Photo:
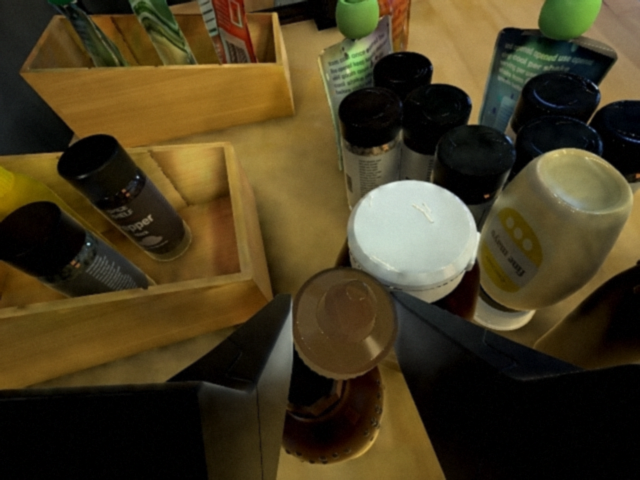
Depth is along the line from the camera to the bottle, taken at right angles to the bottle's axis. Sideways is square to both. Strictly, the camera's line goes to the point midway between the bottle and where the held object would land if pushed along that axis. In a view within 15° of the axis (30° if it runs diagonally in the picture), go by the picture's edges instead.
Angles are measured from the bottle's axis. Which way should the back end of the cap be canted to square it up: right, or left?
It should be canted left.
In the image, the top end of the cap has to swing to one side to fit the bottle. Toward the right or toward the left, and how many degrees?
Toward the left, 7°
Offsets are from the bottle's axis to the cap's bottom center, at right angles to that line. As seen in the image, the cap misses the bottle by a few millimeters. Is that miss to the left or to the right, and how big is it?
To the right, 16.2 mm
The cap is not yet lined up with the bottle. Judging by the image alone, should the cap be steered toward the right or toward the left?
Toward the left
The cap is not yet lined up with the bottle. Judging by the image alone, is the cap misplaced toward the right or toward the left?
Toward the right
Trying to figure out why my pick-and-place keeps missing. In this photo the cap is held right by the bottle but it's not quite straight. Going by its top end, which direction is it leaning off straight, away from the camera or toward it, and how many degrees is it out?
Toward the camera, 10°
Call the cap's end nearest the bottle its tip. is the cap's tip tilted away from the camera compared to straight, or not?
yes
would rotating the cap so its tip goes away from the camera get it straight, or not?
no
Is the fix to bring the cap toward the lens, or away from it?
Toward the lens, 3.6 mm.
